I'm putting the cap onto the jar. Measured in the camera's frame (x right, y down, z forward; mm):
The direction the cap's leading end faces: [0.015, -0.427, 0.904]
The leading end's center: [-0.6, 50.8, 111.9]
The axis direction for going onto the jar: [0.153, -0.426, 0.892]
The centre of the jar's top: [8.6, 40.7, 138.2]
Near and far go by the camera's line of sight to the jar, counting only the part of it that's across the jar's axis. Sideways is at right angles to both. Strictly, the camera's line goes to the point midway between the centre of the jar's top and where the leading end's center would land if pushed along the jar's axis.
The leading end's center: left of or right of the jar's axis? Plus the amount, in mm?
5.0 mm left
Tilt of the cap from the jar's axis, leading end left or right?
Left
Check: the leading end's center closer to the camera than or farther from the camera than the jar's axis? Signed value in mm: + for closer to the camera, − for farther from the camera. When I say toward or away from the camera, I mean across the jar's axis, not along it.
1.6
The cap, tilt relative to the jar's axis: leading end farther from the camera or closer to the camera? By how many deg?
1° farther
